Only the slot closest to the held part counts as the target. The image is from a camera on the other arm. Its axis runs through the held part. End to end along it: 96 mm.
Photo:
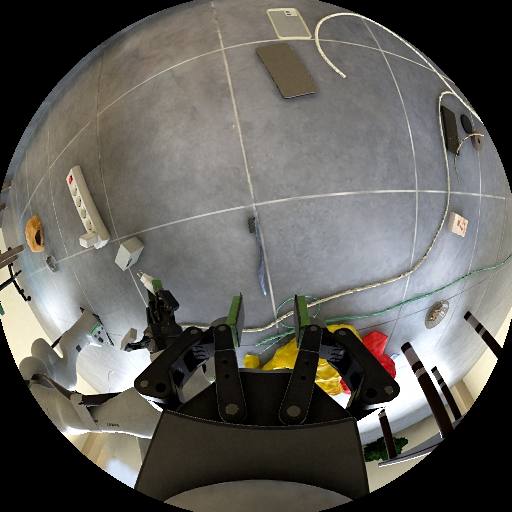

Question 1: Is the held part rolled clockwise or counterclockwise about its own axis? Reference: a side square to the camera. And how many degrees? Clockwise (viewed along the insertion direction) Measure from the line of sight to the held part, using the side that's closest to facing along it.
Hard to tell from this view: probably between 43.0° clockwise and 3.0° clockwise. A closer look or another angle would help.
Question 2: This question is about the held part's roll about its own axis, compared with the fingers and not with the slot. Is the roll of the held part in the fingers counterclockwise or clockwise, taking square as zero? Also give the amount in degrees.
Hard to tell from this view: somewhere between 7.0° clockwise and 33.0° counterclockwise. I'd look again from closer, or from another side.
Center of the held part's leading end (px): (138, 271)
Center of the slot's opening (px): (128, 262)
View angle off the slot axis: 73.2°
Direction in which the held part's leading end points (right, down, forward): [-0.72, -0.67, -0.20]
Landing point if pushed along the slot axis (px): (129, 263)
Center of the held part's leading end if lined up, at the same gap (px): (137, 271)
